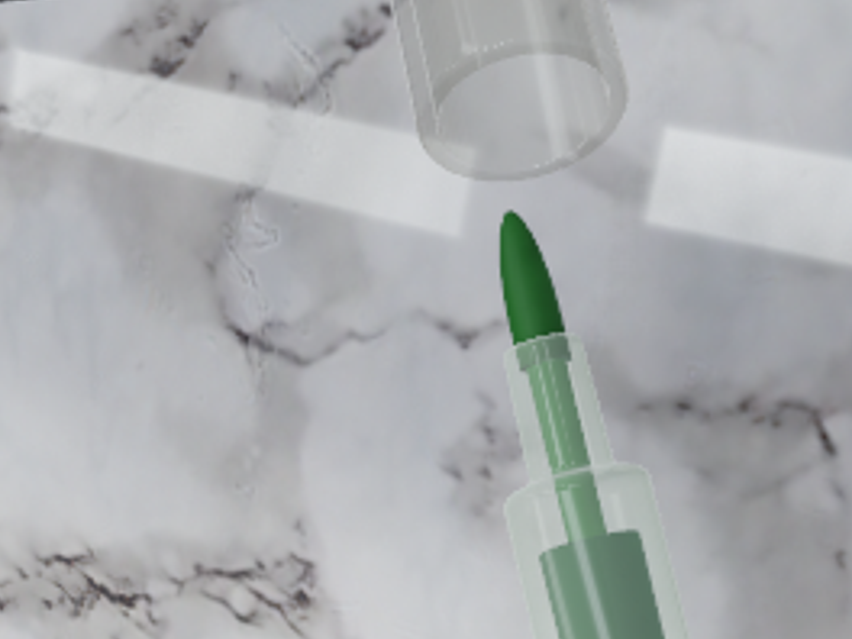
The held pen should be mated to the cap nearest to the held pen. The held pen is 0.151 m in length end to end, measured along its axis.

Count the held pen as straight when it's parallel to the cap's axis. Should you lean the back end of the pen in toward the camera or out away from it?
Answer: toward

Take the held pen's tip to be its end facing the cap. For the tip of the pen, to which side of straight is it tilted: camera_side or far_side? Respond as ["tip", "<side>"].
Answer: ["tip", "camera_side"]

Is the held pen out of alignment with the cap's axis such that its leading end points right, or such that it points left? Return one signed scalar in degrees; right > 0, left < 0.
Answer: -0.1

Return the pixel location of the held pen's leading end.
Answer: [509, 210]

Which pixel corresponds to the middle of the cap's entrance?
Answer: [524, 115]

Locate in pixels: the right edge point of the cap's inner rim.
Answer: [610, 94]

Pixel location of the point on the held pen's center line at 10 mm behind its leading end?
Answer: [559, 421]

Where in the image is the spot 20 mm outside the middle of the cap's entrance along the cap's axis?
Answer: [616, 502]

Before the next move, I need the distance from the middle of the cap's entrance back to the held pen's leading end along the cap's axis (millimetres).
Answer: 4.6 mm

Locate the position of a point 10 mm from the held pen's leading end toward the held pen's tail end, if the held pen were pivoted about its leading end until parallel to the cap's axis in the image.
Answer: [554, 403]

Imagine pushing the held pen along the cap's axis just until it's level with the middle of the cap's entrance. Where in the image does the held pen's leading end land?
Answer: [488, 124]

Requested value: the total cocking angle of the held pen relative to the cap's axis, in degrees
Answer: 16.8 degrees
